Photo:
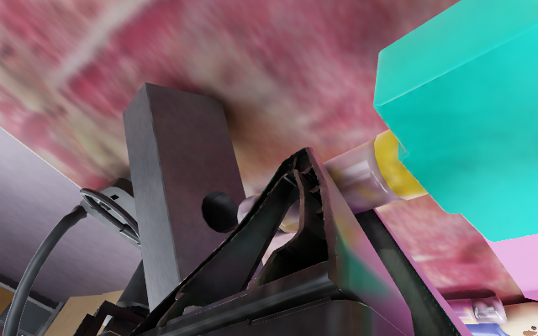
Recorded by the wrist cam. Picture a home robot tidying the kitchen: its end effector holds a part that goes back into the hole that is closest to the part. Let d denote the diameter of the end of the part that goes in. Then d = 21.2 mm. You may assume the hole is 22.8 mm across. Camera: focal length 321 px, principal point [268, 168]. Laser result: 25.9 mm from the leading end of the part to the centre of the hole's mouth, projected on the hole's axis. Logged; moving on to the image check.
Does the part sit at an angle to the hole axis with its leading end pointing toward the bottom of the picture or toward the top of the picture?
Up
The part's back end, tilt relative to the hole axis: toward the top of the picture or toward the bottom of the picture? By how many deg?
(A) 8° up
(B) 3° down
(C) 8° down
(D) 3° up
B
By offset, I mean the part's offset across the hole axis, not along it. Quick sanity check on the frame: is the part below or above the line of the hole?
Below
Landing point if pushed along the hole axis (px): [221, 236]
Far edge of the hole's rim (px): [235, 204]
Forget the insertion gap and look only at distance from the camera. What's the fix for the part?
Move it away from the camera.
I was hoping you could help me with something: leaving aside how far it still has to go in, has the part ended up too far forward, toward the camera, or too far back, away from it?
forward
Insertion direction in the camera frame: [-0.66, 0.41, 0.63]
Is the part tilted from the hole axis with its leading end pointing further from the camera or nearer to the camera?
Further
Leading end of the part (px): [254, 220]
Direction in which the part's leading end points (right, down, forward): [-0.66, 0.35, 0.66]
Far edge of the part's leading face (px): [268, 212]
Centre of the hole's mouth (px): [220, 211]
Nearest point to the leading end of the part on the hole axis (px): [252, 193]
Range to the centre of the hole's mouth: 16.8 cm
